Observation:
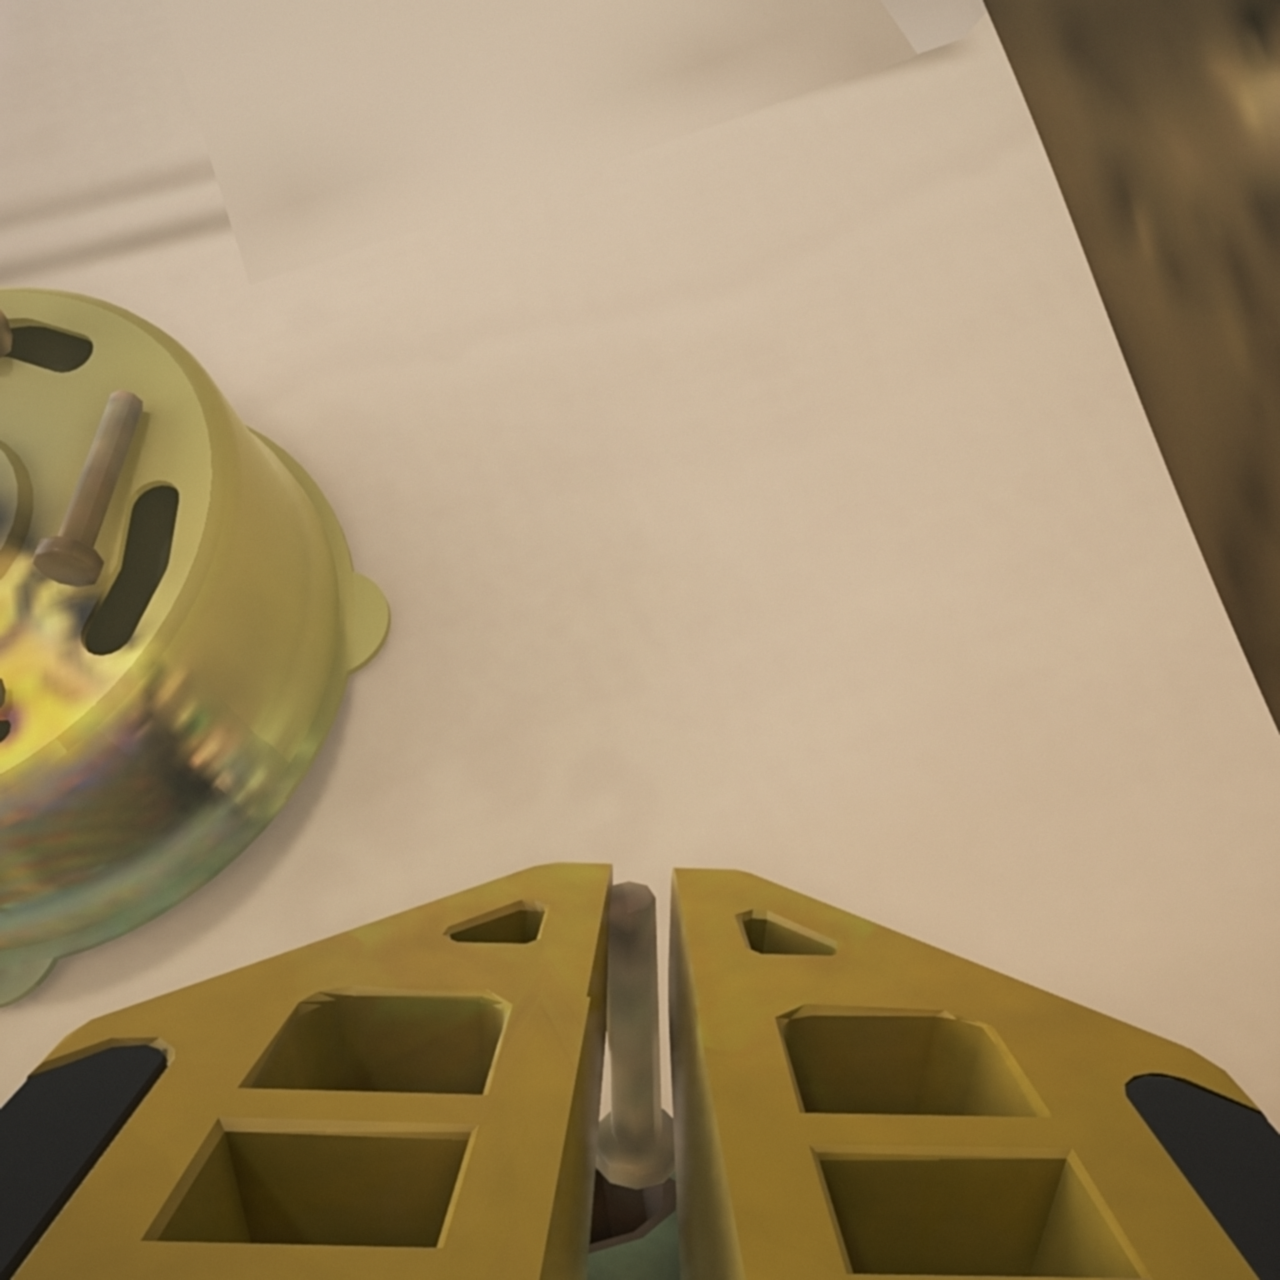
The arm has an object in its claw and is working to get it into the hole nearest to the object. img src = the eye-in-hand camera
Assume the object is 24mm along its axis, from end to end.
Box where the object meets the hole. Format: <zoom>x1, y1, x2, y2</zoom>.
<zoom>230, 680, 830, 1280</zoom>
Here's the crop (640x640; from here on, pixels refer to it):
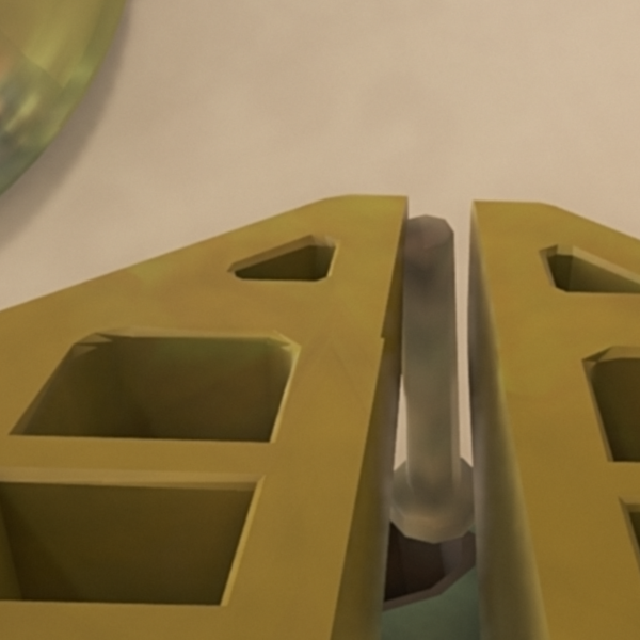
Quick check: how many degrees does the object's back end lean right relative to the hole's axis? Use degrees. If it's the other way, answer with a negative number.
5
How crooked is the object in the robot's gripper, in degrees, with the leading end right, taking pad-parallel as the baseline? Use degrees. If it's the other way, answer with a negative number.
3
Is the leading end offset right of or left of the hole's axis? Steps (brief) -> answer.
Leading end at (435,508), hole at (390,559)
Gap along the axis ≈ 3.5 mm
Pushed straight in, it lands at (442,553)
Its miss has a component of 52.1 px right
Scale that way ≈ 13.94 px/mm
Offset = 52.1 / 13.94 = 3.7 mm
Answer: Right
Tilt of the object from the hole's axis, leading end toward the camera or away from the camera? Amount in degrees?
Away, 18 deg
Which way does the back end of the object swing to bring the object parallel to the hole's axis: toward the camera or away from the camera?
Away
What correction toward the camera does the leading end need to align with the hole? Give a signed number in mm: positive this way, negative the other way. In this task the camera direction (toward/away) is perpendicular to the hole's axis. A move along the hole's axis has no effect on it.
-0.5
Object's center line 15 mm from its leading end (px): (429,341)
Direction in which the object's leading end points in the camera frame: [0.03, 0.91, 0.42]
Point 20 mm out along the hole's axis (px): (348,294)
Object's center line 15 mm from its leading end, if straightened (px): (404,308)
